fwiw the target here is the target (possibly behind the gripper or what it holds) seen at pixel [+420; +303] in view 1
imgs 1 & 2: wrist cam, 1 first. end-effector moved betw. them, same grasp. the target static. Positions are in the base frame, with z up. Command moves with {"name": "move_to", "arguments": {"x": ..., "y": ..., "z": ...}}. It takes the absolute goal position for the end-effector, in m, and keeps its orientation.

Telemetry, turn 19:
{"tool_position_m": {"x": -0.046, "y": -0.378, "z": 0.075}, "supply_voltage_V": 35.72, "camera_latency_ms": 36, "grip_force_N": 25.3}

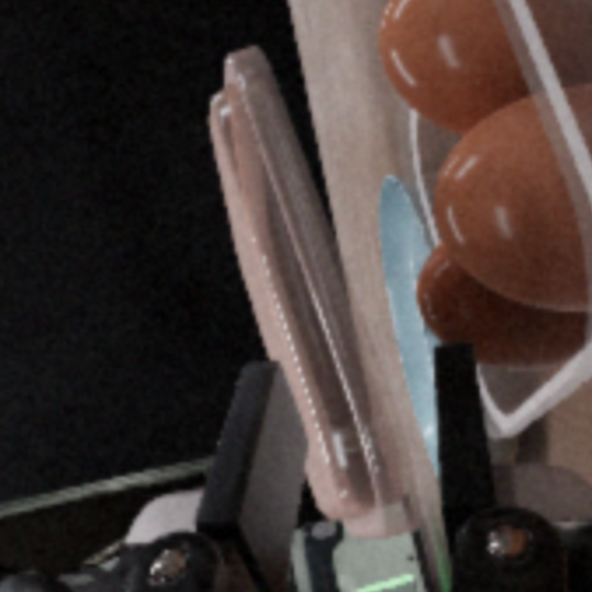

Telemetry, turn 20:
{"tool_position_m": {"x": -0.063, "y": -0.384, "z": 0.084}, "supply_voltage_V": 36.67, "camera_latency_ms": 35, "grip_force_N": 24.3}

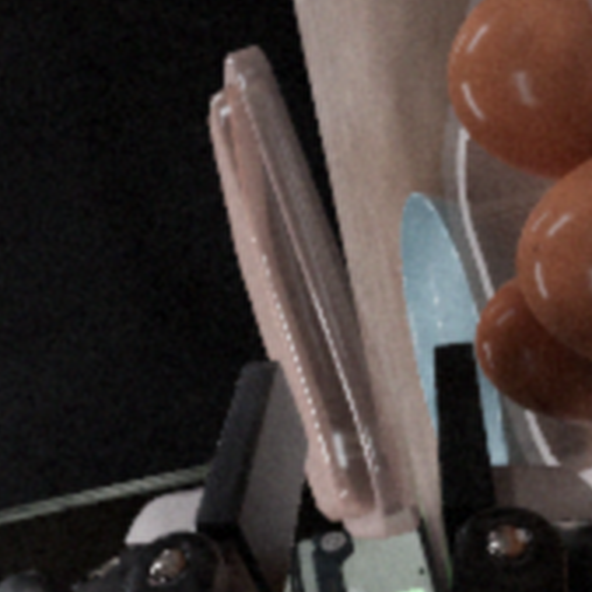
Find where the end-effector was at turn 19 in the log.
{"x": -0.046, "y": -0.378, "z": 0.075}

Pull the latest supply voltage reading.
36.67 V
